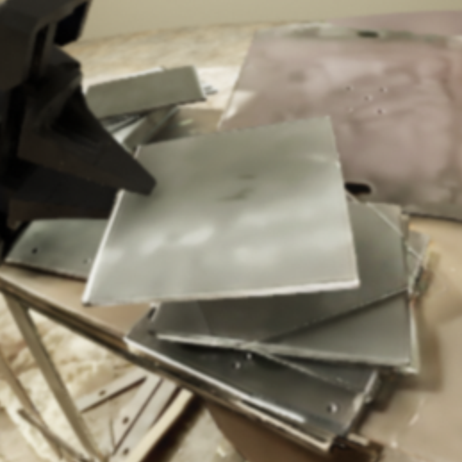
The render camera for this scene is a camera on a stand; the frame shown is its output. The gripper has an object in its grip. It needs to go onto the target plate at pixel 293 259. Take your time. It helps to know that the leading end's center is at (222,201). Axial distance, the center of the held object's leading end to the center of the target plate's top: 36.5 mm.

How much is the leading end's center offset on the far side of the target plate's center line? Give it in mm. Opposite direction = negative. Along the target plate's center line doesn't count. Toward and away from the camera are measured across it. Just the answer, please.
7

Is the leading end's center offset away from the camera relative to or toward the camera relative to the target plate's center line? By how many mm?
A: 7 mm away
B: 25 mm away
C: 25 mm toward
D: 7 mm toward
A

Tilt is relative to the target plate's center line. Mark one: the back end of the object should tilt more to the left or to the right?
right

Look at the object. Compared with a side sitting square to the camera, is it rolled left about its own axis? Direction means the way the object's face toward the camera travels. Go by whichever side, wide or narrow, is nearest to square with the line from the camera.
yes

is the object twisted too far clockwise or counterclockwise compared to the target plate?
counterclockwise

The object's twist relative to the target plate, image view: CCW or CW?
CCW

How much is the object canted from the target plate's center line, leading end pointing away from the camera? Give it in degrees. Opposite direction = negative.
8

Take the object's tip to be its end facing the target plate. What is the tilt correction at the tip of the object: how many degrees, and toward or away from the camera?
8° toward the camera

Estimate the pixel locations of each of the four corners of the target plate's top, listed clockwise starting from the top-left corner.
(212,194), (401,203), (412,363), (146,333)

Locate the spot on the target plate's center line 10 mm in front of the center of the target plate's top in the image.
(293,245)

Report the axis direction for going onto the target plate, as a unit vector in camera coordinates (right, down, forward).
[0.20, 0.74, 0.64]

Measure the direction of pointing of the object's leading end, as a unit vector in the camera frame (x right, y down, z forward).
[0.32, 0.63, 0.71]

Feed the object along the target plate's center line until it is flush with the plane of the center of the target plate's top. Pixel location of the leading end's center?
(230,256)
